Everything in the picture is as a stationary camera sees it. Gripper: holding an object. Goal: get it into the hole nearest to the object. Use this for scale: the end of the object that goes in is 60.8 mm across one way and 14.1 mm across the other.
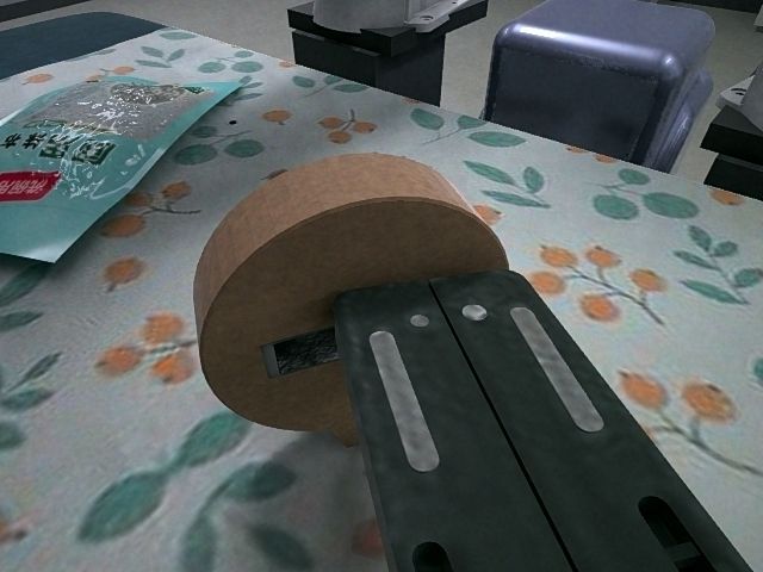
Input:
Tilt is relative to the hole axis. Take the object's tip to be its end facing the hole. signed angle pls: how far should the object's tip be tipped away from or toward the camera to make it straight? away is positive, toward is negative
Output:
-8°
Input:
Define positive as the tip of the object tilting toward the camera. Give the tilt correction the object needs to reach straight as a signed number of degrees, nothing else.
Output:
8
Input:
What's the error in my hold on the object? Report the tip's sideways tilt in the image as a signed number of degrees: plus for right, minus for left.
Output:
4°
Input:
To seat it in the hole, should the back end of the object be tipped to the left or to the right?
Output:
right
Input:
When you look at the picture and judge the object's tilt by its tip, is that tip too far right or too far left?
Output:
The tip is too far right.
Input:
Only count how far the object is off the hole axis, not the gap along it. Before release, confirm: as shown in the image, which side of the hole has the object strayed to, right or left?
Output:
Right
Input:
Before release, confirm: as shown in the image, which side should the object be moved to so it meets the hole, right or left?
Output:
Left
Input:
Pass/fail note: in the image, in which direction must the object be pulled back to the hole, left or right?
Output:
Left
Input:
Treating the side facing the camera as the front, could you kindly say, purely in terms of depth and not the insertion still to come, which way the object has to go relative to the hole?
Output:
Toward the back
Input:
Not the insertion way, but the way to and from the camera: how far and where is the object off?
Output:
10.0 mm too close to the camera
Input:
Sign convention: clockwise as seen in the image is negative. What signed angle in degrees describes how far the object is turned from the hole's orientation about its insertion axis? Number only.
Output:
-2
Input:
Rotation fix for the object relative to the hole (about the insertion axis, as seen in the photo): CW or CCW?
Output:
CCW
